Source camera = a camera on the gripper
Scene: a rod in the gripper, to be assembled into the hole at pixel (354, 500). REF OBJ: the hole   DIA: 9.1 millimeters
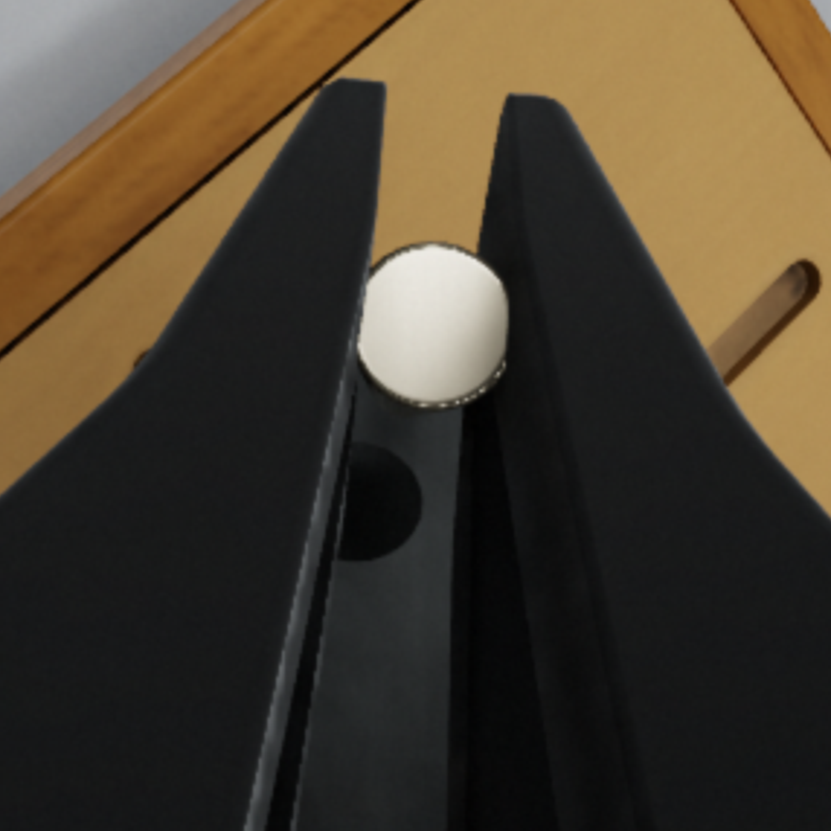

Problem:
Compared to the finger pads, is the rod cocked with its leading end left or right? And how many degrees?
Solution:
Right, 1 degree
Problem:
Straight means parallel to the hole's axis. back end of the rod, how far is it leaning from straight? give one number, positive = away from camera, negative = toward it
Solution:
-29°
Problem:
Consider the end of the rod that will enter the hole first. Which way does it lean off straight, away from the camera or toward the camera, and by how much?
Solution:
Away from the camera, 29°
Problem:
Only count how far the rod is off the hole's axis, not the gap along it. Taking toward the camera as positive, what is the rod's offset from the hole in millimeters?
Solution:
-7.5 mm
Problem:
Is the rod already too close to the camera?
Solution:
No
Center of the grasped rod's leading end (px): [405, 380]
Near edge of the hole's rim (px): [350, 561]
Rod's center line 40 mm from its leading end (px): [432, 325]
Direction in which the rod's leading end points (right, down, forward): [0.02, 0.07, 1.00]
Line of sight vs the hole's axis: 29 degrees
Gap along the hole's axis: 3.6 mm
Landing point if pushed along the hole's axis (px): [403, 408]
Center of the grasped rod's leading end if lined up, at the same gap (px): [355, 473]
